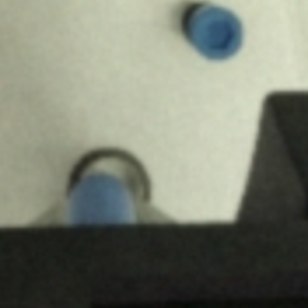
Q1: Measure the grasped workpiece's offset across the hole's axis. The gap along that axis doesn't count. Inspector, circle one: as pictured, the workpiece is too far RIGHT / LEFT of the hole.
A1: Left

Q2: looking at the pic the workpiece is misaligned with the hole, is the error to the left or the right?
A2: to the left
